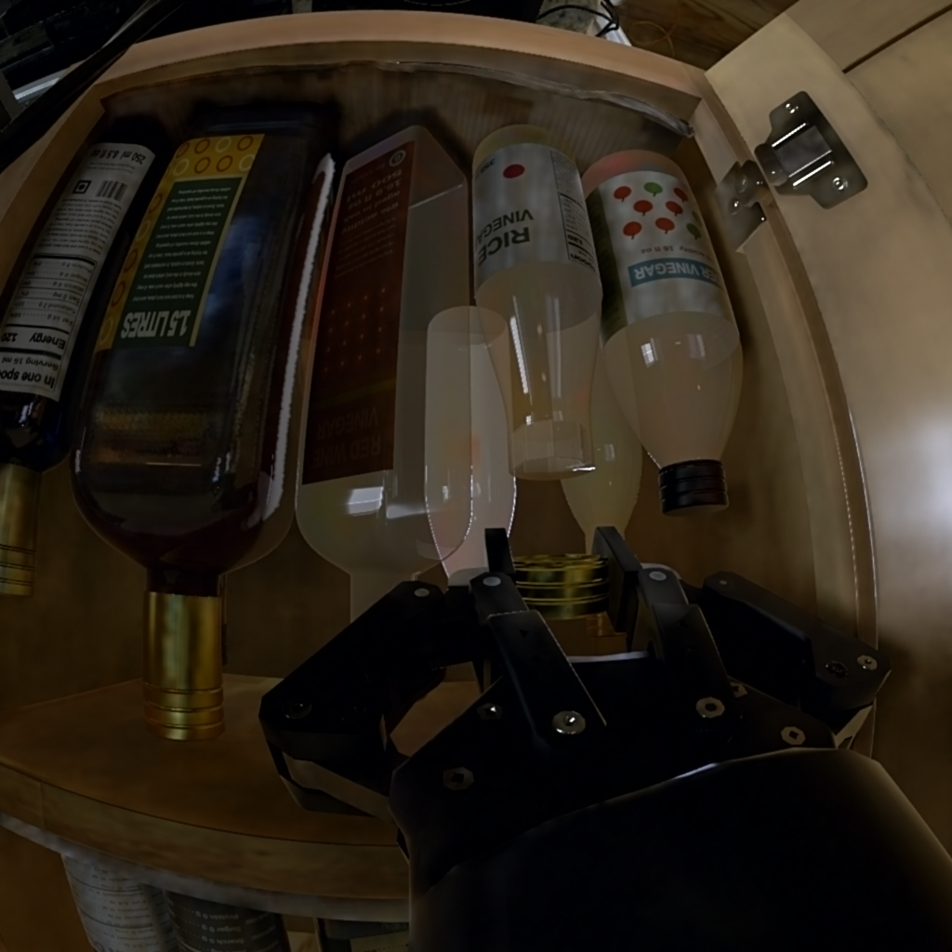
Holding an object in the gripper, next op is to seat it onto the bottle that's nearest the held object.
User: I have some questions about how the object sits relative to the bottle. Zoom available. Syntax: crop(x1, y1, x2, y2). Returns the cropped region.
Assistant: crop(410, 370, 720, 680)
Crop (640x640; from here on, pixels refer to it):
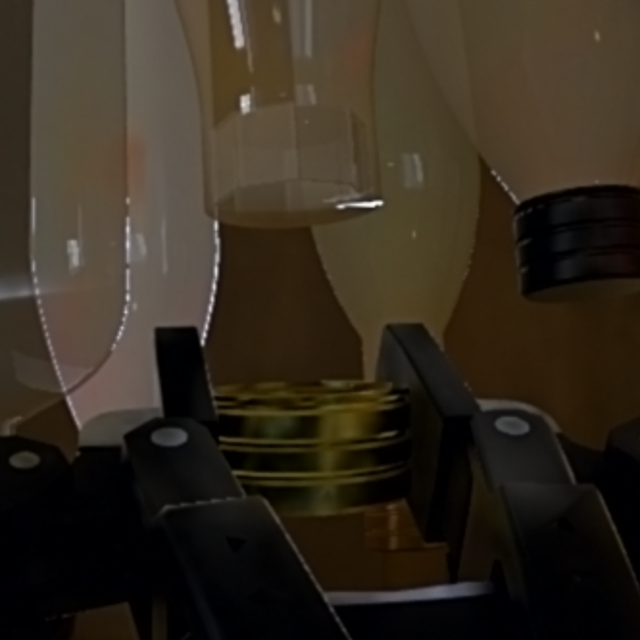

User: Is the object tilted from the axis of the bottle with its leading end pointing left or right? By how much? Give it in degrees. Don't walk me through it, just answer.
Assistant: Right, 1°

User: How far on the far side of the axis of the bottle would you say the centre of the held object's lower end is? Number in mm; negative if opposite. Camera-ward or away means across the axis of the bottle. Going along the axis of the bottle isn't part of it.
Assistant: -15

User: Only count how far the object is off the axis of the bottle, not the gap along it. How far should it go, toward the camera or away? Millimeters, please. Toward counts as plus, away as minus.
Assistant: -15 mm

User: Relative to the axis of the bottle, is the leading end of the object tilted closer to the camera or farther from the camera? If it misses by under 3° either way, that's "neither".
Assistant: Closer
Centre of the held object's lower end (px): (302, 387)
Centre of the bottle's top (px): (293, 206)
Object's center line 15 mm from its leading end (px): (304, 480)
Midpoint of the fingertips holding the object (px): (288, 377)
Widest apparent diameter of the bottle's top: 178 px
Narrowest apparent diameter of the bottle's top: 45 px
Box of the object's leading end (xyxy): [195, 380, 410, 396]
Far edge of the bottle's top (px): (294, 227)
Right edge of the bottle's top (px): (382, 201)
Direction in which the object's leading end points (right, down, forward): [-0.02, -0.99, 0.11]
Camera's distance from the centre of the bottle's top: 18.1 cm
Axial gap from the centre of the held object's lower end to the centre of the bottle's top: 34 mm
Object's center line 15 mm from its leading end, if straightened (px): (306, 481)
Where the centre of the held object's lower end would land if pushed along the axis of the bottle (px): (292, 184)
